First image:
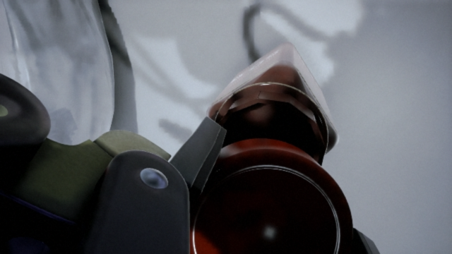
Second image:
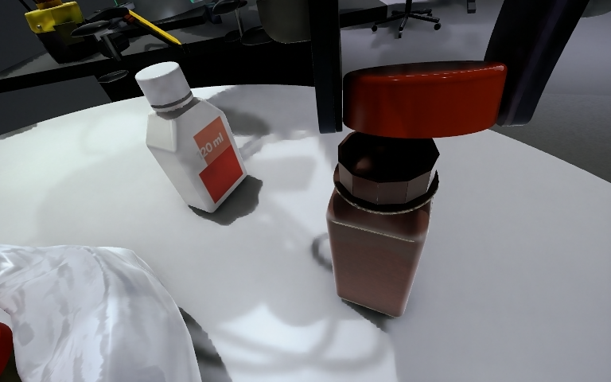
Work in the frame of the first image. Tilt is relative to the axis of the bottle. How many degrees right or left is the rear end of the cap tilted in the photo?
9° right.
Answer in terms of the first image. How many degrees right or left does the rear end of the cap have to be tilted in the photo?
9° left.
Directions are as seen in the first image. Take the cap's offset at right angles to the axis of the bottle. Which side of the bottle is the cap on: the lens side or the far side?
the far side
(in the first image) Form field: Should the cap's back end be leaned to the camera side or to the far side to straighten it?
The back end should be leaned 15° to the far side.
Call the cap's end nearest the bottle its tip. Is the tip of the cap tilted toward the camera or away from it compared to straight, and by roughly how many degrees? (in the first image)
Away from the camera, 15°
